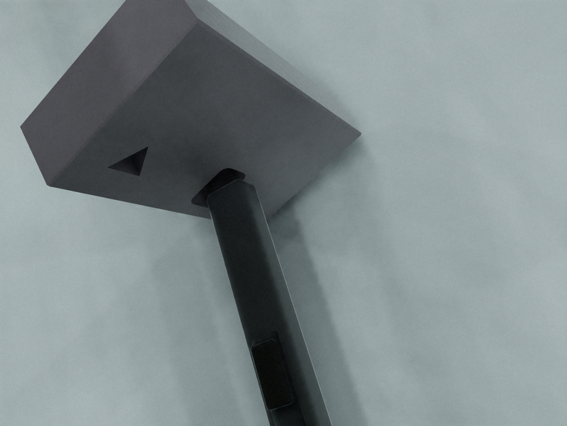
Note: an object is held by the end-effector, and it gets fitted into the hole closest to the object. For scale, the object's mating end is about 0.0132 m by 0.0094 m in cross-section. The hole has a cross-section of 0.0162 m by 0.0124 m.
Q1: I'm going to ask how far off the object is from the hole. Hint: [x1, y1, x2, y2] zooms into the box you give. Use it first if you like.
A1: [110, 80, 420, 390]
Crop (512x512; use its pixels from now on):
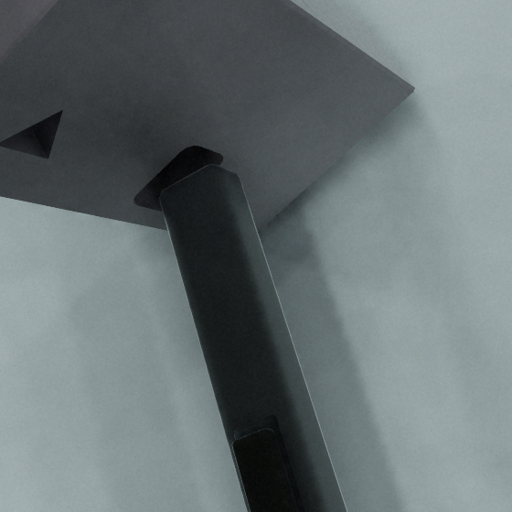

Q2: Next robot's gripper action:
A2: Tilt the object's tail end 14 degrees right and 3 degrees to the near side, pivoting on its leading end. Move the object 2.6 mm left and 2.9 mm to the far side. Then slide it straight in.

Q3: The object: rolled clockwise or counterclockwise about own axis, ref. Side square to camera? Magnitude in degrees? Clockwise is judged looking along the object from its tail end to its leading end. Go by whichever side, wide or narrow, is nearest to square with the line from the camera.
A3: Counterclockwise, 30 degrees

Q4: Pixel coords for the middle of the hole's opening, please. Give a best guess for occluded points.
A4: (179, 179)

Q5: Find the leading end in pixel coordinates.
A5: (196, 180)

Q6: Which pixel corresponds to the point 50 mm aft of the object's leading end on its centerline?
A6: (281, 460)

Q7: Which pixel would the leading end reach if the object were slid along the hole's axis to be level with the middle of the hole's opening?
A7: (187, 164)
